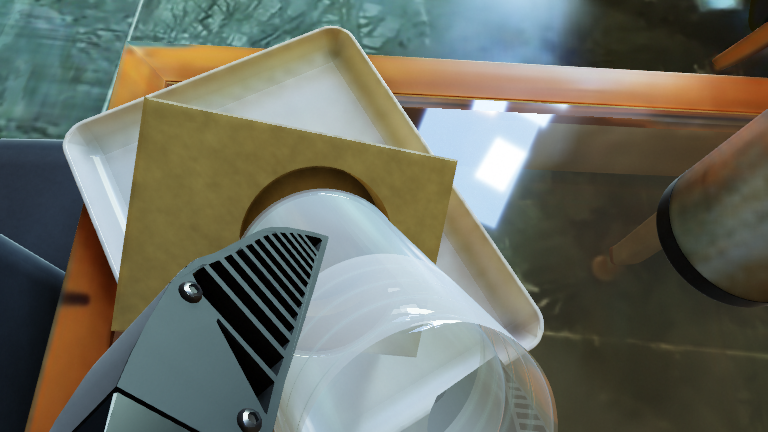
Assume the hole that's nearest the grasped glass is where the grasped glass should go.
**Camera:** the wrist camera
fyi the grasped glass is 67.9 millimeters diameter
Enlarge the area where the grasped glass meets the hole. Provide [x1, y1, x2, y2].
[130, 52, 510, 432]
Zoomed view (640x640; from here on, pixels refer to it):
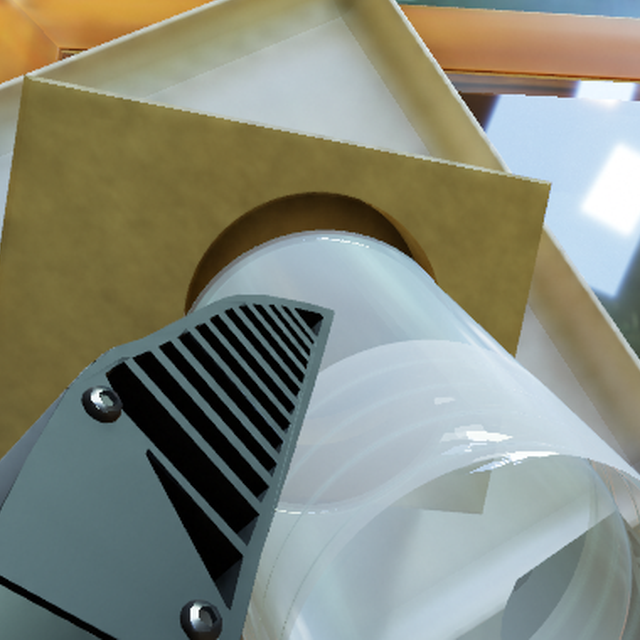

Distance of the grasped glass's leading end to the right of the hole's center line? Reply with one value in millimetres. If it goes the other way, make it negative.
-3.2

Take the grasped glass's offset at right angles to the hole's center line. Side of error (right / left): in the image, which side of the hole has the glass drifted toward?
Left

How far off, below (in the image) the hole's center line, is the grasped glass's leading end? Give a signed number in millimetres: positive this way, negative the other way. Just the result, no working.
+5.8

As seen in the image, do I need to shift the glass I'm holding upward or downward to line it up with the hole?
upward

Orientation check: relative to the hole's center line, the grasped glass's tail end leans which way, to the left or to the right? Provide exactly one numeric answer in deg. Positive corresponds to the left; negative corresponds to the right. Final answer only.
-1

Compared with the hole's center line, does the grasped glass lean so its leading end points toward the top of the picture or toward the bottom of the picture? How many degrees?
0°

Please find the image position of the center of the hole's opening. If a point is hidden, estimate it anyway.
(317, 321)

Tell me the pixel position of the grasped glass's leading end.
(322, 374)

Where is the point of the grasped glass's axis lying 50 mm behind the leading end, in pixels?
(366, 446)

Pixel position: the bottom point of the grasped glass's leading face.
(325, 512)

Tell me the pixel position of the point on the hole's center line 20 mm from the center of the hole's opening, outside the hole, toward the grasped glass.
(328, 338)

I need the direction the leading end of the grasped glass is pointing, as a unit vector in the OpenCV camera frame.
[-0.27, -0.15, 0.95]

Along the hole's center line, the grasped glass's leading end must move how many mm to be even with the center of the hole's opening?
Can't tell exactly from nearly end-on: roughly 19 to 44 mm. A look from the side would help.

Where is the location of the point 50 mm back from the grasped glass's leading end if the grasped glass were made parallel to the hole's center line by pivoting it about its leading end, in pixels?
(361, 447)

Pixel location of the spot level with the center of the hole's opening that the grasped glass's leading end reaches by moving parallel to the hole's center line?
(305, 343)
